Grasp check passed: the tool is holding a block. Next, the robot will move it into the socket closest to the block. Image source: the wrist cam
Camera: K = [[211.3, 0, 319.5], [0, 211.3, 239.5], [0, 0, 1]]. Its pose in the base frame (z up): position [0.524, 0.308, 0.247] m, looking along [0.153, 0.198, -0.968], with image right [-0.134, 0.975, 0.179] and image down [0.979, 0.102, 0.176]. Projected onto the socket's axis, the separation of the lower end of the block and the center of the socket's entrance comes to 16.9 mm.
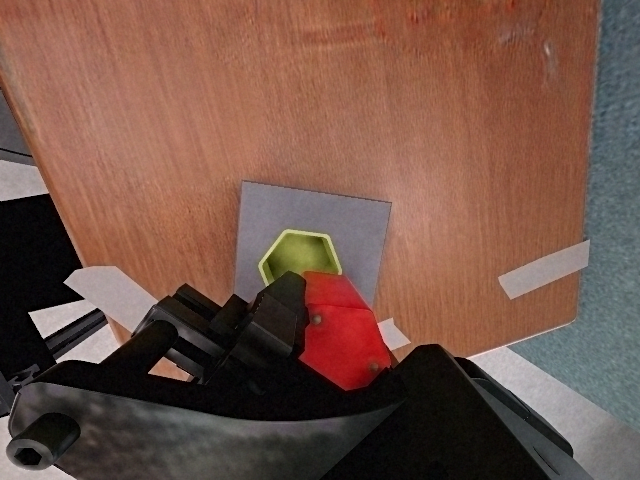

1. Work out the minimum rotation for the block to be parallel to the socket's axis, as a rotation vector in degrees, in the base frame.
[-5, 2, 0]

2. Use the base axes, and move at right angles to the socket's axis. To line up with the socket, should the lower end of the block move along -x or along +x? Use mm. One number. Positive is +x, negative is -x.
-15.3

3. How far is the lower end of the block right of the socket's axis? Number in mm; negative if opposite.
2.6

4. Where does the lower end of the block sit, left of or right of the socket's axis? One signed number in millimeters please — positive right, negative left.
2.6

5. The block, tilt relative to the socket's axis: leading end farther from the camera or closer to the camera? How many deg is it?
4 deg farther

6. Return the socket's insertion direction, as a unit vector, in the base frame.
[0.00, 0.00, -1.00]

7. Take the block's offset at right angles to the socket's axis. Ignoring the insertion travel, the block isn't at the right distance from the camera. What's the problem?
It's too far from the camera.

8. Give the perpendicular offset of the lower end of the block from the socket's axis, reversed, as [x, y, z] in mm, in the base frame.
[-15.3, -9.7, 0.0]
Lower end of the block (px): (318, 308)
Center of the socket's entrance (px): (300, 269)
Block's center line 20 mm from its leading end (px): (322, 330)
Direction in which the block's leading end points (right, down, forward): [-0.09, -0.13, 0.99]
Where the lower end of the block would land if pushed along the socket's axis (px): (313, 295)
